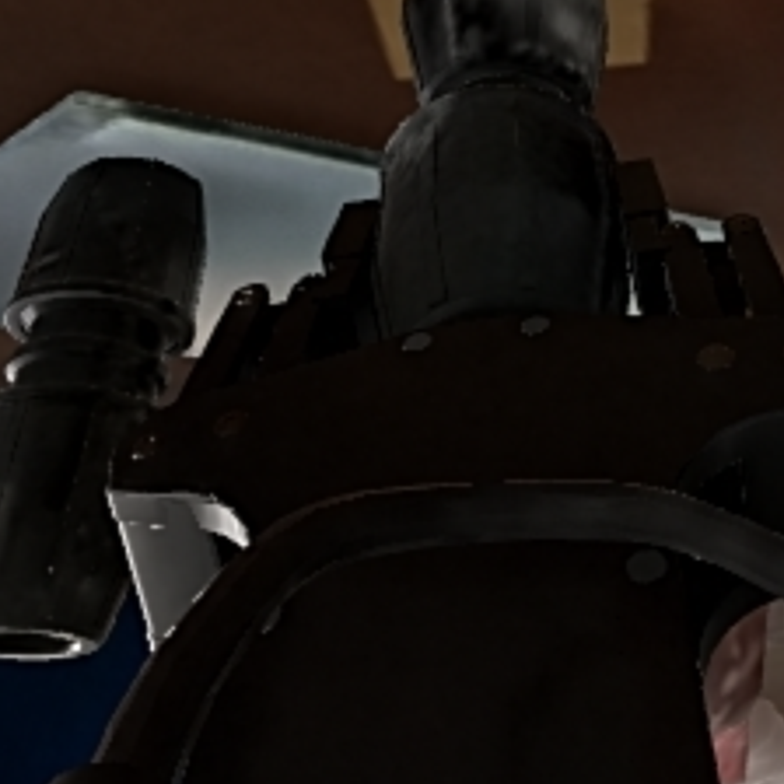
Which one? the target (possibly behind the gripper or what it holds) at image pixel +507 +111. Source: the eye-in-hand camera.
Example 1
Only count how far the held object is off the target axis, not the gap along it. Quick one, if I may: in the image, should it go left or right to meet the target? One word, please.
right

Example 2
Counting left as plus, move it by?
-1.5 mm

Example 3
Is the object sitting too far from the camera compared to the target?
Yes

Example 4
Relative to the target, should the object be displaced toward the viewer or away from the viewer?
Toward the viewer

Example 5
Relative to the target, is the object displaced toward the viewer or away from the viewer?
Away from the viewer

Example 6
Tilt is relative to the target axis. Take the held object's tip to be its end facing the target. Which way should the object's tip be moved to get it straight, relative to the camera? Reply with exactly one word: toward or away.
toward

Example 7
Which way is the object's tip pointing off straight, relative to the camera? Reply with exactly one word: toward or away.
away
